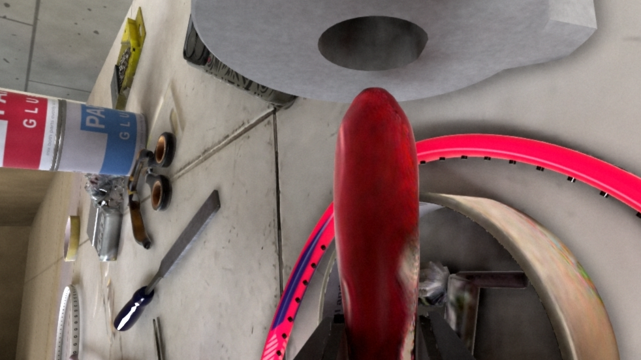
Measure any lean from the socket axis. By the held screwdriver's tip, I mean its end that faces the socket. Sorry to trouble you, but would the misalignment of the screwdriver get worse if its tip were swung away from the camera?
No
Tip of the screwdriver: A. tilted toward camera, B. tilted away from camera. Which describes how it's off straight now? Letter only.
A
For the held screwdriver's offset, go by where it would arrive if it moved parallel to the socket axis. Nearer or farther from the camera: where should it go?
nearer
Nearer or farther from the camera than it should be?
farther
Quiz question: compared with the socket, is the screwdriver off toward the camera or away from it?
Away from it
